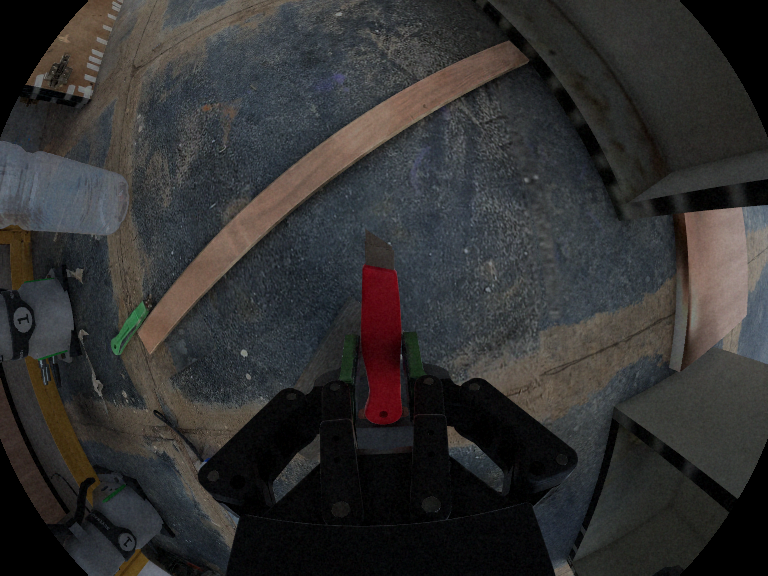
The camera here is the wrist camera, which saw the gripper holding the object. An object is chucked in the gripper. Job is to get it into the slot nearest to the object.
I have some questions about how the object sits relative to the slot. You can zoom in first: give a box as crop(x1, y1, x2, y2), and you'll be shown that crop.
crop(300, 300, 470, 470)
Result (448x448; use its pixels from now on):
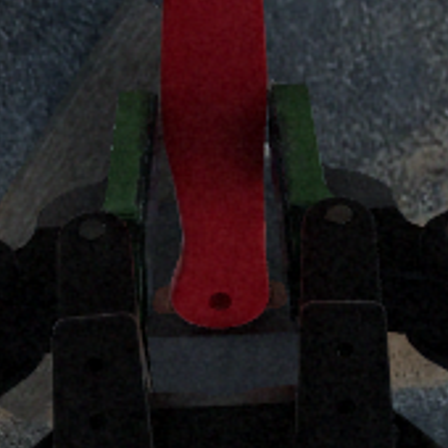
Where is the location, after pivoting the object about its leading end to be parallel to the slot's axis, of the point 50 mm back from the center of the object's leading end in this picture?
[208, 152]
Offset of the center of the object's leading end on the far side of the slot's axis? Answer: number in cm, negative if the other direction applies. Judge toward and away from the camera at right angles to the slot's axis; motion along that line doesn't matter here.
-1.5
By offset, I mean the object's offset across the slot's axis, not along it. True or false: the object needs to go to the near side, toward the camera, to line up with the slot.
False
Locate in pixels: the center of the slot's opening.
[219, 297]
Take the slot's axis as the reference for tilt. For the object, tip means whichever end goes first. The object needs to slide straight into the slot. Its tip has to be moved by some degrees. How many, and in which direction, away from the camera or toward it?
23 degrees, toward the camera.
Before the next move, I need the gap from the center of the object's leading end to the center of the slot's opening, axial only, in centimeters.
0.1 cm
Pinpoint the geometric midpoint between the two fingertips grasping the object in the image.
[214, 131]
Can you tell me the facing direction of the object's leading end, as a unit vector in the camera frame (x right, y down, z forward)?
[0.02, 0.88, 0.47]
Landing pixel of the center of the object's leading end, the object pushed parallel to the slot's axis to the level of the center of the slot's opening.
[220, 322]
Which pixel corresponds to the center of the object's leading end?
[220, 319]
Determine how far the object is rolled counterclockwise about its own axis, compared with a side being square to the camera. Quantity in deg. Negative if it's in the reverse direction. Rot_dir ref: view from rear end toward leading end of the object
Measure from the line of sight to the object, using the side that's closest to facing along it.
0
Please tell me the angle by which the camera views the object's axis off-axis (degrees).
35°
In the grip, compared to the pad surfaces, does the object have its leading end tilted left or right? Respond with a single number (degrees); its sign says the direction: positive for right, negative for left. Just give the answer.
-1
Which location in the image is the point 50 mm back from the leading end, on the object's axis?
[215, 195]
